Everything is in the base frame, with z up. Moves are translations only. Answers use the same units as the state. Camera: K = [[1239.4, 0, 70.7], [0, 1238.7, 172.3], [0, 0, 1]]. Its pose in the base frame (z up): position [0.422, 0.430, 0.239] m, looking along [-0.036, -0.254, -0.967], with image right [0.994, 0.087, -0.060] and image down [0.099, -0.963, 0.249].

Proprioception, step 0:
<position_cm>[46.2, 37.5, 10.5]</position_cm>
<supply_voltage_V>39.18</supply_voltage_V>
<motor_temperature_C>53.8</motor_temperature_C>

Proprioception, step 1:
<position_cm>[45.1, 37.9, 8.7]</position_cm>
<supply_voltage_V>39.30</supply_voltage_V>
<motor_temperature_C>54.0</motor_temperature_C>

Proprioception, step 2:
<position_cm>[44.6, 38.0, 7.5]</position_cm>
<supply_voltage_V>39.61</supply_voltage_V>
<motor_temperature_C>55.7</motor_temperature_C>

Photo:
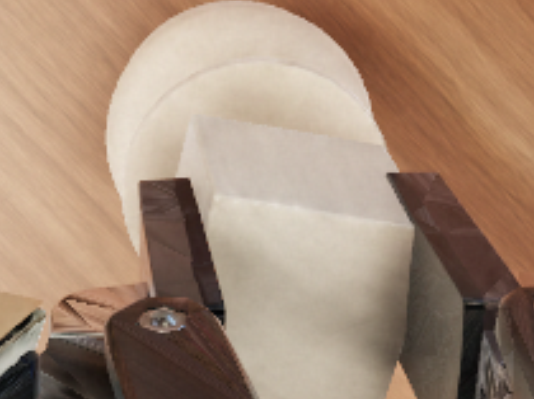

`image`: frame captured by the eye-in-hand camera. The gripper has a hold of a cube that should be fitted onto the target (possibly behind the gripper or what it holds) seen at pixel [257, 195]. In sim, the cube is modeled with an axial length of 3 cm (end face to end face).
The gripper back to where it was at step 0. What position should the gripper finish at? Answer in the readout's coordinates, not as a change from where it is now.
[46.2, 37.5, 10.5]
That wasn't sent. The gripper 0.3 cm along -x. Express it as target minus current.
[-0.3, 0.0, 0.0]
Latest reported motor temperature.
55.7 C
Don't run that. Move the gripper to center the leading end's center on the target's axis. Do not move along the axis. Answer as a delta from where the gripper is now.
[-0.1, 0.2, 0.0]
